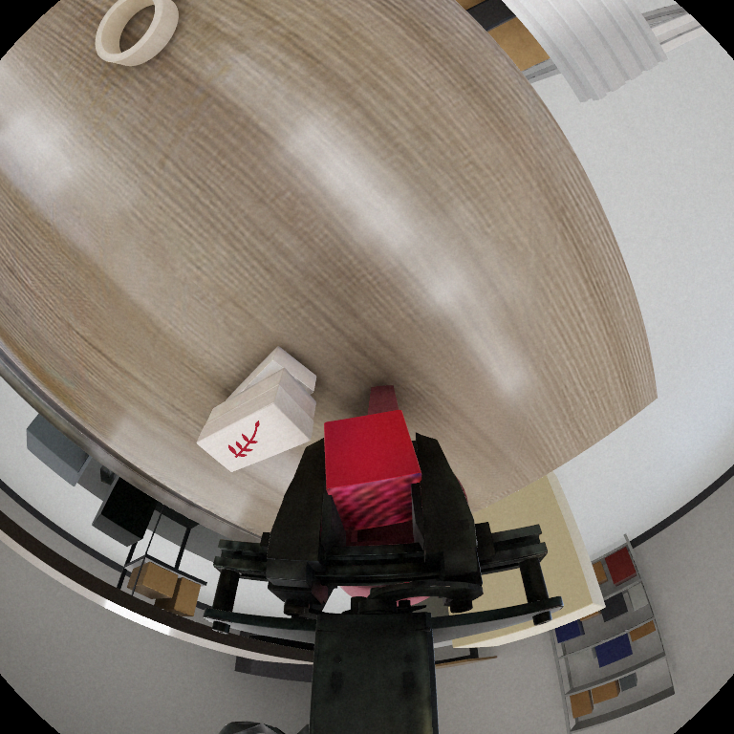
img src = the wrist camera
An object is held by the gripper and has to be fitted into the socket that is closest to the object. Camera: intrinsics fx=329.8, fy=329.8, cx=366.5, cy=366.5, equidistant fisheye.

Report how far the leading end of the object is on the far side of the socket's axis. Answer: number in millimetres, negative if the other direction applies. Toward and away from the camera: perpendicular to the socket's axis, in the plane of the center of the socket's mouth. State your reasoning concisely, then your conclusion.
Leading end at (376, 494), socket at (387, 508)
Gap along the axis ≈ 12.8 mm
Pushed straight in, it lands at (378, 510)
Its miss has a component of 1.0 px nearer to the camera
Scale that way ≈ 2.03 px/mm
Offset = 1.0 / 2.03 = 0.5 mm
Answer: -0.5

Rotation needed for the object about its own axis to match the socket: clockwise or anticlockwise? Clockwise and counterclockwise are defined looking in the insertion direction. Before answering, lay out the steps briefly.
Across its leading end, its midline runs from (339, 499) to (412, 487)
Matched to the socket, that would run from (339, 495) to (413, 491)
So it's rolled about 8° anticlockwise
Answer: clockwise

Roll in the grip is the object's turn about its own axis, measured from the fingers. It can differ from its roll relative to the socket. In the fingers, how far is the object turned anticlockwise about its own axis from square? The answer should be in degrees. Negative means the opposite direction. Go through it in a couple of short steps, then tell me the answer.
Across its leading end, its midline runs from (339, 499) to (412, 487)
Square in the fingers, that would run from (339, 495) to (413, 491)
So it's rolled about 8° anticlockwise
Answer: 8

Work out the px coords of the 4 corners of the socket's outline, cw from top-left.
(353, 481), (419, 476), (425, 537), (351, 541)

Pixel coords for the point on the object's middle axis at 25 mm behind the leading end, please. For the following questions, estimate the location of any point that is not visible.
(369, 452)

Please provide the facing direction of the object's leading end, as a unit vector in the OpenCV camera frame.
[0.11, 0.83, 0.55]

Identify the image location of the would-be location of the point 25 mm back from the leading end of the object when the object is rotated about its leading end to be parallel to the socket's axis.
(369, 453)

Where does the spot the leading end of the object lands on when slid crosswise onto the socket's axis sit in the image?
(385, 491)

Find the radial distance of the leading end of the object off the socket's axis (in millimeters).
3.5 mm
